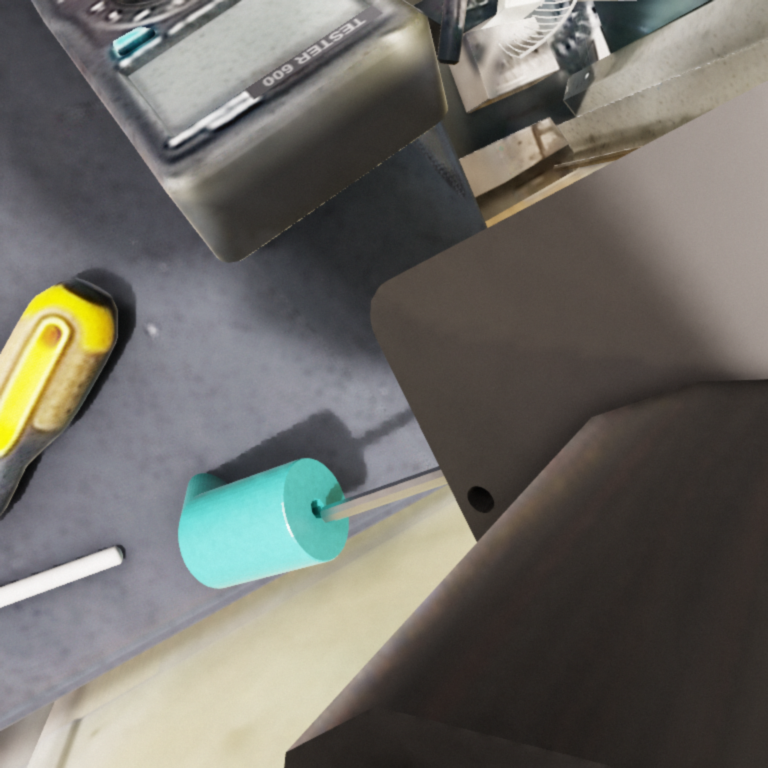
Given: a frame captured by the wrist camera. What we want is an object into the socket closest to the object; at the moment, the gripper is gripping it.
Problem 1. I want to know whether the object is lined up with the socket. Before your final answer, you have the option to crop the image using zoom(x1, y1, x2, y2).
zoom(280, 450, 400, 570)
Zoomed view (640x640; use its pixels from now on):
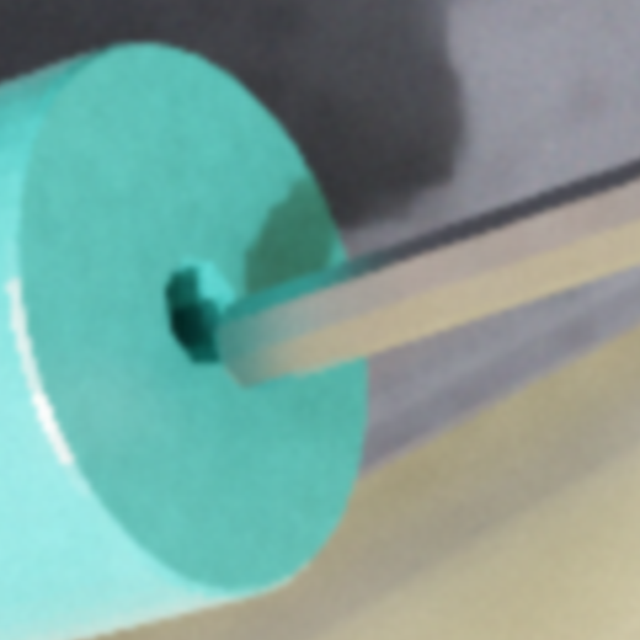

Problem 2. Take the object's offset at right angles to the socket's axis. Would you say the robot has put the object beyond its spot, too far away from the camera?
No

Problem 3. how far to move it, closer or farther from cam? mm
farther, 1.6 mm

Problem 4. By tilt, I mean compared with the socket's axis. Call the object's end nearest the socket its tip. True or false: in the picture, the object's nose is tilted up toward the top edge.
False

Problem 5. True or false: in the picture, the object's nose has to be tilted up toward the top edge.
True

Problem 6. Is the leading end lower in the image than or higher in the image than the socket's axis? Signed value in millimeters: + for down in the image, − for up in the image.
2.6

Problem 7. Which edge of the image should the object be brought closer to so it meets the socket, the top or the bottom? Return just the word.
top

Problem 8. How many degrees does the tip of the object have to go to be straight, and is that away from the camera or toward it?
2°, away from the camera

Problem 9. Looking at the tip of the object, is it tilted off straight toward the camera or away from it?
Toward

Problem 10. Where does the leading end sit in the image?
[233, 350]

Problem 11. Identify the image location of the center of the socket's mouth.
[202, 311]

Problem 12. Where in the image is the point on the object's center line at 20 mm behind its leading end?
[535, 245]

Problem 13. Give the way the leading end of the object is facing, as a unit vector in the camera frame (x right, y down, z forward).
[-0.83, 0.36, 0.42]

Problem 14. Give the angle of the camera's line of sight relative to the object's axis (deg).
57 degrees

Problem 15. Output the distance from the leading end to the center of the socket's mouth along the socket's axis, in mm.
2.5 mm

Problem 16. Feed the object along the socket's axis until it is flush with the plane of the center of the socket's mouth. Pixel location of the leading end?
[198, 361]

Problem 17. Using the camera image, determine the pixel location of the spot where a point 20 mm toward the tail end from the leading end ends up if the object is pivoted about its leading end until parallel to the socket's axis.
[532, 262]
